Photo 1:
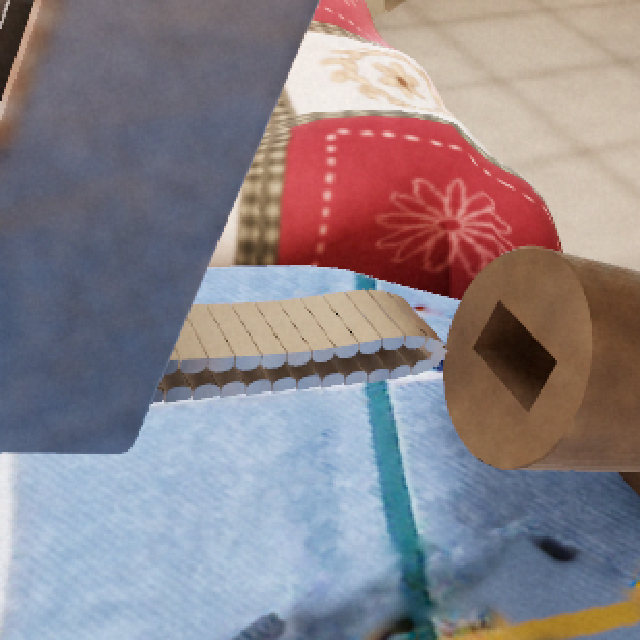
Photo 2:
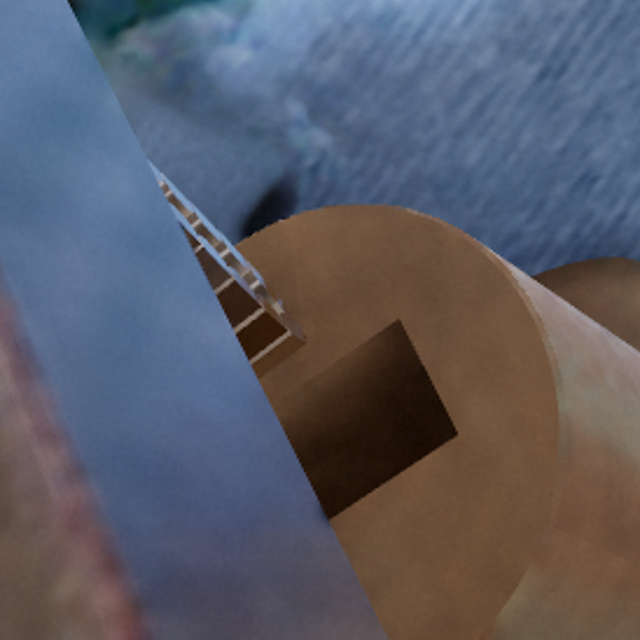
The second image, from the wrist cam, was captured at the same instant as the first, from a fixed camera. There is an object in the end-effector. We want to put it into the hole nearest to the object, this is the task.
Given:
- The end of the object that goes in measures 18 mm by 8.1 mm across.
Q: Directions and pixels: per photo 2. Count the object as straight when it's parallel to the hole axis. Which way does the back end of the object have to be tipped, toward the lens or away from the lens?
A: Toward the lens
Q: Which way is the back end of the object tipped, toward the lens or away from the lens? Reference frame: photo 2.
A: Away from the lens
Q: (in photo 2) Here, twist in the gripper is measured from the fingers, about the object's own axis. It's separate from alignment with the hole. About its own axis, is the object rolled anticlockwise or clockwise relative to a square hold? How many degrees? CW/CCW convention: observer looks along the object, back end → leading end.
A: 5.8° anticlockwise
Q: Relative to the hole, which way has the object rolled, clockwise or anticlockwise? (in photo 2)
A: anticlockwise
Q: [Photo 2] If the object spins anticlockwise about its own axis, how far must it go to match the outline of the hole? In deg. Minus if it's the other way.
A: -6.9
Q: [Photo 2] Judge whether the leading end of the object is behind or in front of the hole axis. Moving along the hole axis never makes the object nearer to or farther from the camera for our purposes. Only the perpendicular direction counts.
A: in front
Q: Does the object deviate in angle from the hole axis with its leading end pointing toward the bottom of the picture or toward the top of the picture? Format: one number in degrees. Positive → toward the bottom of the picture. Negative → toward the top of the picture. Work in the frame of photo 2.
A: 13.0
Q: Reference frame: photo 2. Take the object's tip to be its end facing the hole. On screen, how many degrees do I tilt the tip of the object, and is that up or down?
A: 13.0°, up
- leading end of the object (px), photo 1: [425, 329]
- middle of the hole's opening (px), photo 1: [513, 354]
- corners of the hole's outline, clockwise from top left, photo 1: [499, 299], [557, 361], [528, 413], [472, 348]
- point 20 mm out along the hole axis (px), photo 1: [427, 343]
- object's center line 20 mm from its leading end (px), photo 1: [309, 338]
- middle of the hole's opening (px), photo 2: [324, 444]
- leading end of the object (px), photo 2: [205, 404]
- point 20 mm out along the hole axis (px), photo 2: [196, 388]
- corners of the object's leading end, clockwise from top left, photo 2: [101, 455], [292, 310], [314, 351], [118, 499]
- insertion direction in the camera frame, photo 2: [0.53, 0.39, 0.75]
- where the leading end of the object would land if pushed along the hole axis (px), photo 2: [341, 463]
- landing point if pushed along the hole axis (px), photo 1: [516, 343]
